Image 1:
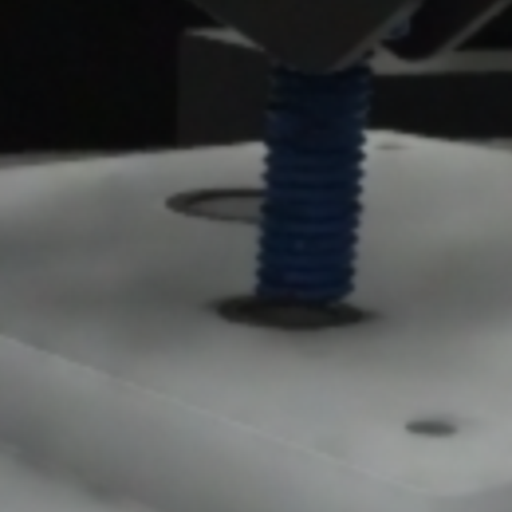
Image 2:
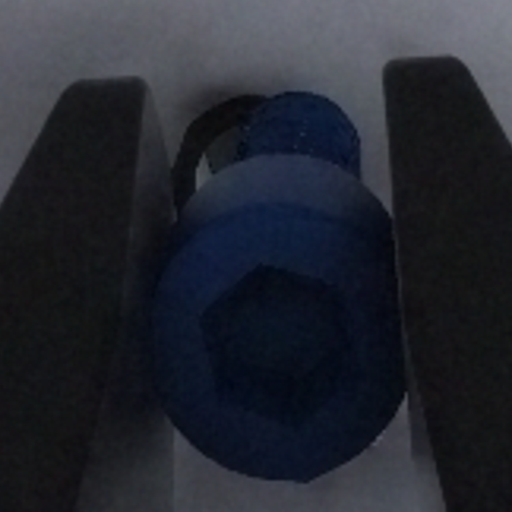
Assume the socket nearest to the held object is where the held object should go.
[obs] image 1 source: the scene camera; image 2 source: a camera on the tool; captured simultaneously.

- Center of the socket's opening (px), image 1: (288,311)
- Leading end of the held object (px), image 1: (303,292)
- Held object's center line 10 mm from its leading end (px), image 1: (313,166)
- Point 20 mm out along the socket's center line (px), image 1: (302,61)
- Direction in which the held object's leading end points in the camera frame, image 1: [-0.04, 0.92, 0.38]
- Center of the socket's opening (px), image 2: (259,188)
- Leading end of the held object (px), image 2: (298,151)
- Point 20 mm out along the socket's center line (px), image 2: (242,320)
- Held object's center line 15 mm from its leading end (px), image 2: (289,238)
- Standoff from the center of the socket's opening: 2.5 mm
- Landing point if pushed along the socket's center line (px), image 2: (299,139)
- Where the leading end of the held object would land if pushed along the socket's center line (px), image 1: (301,323)
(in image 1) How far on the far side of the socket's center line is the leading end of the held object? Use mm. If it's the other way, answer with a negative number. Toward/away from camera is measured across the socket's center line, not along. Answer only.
-4.1
